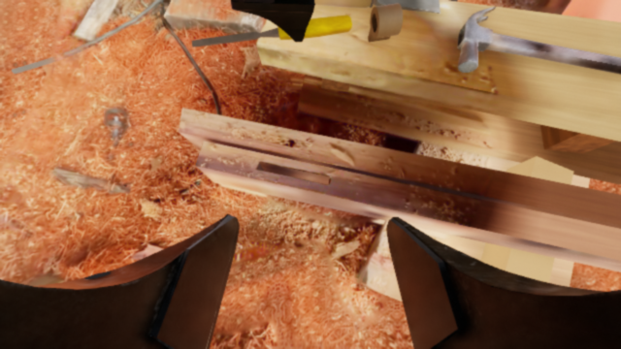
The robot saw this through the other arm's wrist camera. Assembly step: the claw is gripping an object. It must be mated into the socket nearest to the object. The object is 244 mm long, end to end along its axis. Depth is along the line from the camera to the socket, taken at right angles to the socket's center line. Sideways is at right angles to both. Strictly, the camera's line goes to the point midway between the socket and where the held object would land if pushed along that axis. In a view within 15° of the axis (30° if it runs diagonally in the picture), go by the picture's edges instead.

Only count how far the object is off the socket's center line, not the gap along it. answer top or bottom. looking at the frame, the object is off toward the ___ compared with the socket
top
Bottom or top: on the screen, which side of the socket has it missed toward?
top
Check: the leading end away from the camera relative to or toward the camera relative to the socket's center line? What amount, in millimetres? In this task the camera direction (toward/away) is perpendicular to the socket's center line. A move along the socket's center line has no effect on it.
Unclear from this view: probably between 20.0 mm toward and 0.0 mm. I'd look again from closer, or from another side.
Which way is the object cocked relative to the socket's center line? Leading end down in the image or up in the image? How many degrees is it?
Down, 1.0°
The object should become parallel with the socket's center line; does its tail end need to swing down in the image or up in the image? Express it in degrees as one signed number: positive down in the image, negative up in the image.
1.0
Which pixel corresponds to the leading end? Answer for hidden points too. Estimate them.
(351, 23)
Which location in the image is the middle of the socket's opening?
(374, 23)
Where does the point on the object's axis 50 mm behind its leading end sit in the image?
(319, 27)
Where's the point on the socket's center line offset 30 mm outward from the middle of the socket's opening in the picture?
(355, 25)
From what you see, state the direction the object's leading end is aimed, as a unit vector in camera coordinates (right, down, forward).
[0.99, -0.15, 0.04]
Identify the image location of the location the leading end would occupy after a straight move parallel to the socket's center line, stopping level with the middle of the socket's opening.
(375, 19)
